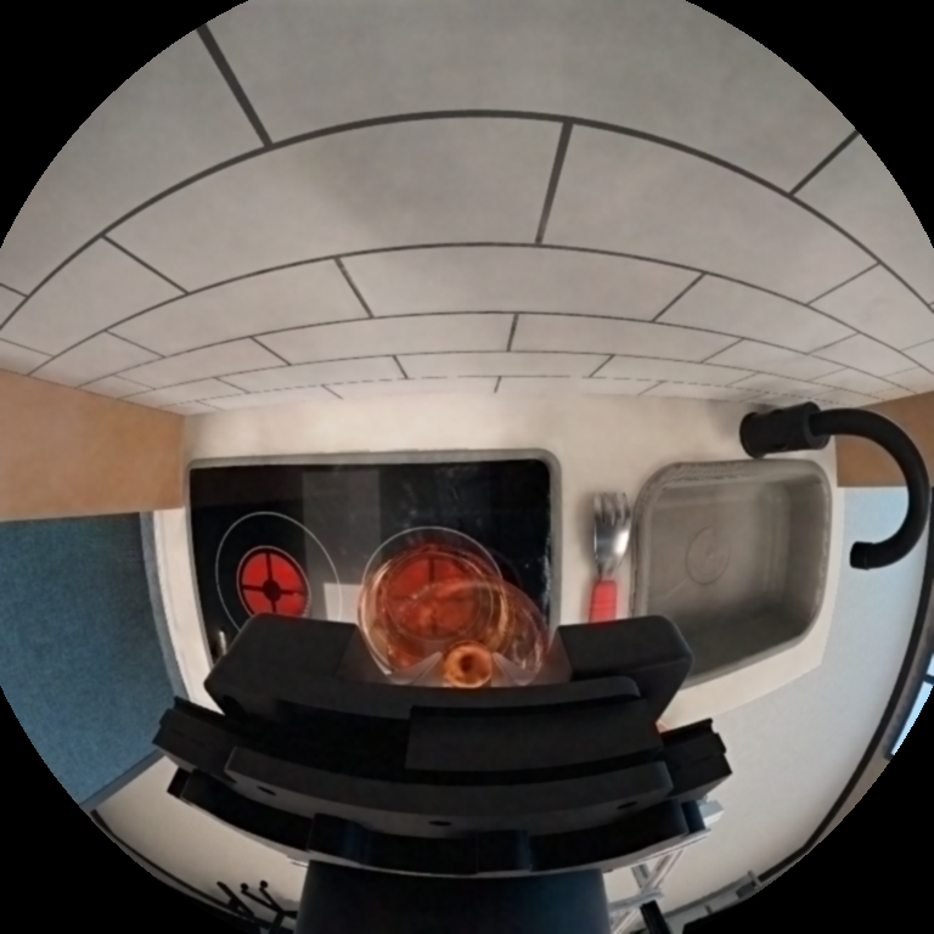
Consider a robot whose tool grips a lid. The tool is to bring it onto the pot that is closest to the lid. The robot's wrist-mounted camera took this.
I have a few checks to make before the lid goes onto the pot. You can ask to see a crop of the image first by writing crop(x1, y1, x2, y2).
crop(260, 430, 640, 810)
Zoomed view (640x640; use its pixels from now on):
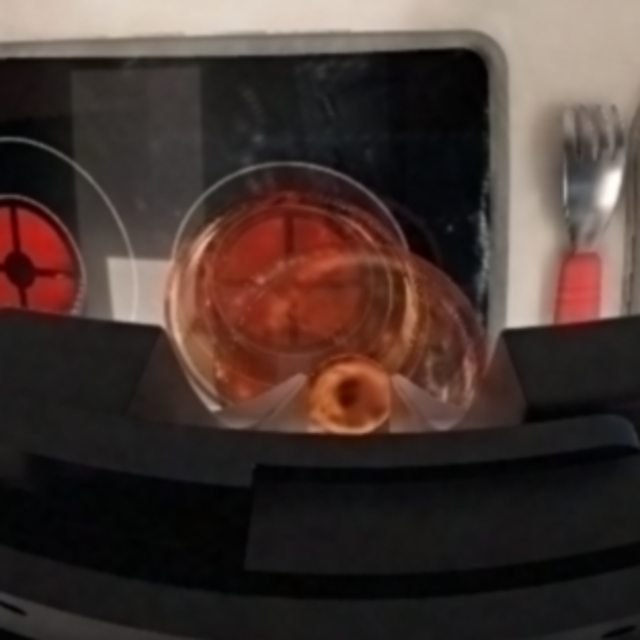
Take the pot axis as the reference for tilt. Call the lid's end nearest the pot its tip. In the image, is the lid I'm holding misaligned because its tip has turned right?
Yes
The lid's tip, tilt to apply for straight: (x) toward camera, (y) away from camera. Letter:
x
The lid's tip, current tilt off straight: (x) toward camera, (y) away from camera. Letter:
y
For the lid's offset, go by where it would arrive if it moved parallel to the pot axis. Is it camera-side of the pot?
No.
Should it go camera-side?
Yes.
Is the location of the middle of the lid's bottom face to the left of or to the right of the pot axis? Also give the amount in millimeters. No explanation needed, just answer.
right, 19 mm
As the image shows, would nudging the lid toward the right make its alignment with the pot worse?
Yes
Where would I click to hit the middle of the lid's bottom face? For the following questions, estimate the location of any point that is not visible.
[350, 373]
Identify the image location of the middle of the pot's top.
[294, 320]
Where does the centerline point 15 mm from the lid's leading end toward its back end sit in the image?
[349, 387]
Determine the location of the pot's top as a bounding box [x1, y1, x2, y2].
[171, 196, 422, 427]
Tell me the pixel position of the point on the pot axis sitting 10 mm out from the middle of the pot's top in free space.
[291, 332]
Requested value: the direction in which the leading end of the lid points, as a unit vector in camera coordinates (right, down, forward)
[0.02, 0.24, 0.97]
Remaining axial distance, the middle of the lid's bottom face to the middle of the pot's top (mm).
19 mm
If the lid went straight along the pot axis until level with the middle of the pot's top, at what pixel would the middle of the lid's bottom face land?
[350, 347]
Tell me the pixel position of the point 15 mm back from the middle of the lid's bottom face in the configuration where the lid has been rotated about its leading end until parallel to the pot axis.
[350, 396]
